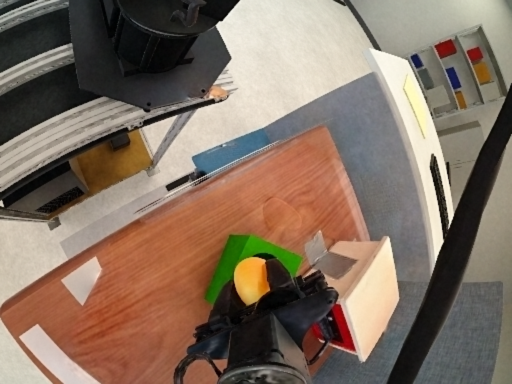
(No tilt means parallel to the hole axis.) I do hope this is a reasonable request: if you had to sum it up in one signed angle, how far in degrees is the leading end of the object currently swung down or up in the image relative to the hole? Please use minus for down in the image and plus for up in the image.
+19°
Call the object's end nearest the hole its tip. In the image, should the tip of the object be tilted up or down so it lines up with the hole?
down
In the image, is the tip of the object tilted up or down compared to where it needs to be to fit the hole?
up
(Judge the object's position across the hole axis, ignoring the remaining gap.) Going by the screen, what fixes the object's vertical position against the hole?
Bring it higher
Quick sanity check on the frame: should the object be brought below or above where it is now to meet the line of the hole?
Above
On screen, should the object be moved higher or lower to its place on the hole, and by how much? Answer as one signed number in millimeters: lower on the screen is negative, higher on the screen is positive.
+1.8 mm
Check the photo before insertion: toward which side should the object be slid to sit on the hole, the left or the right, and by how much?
The right, 9.3 mm
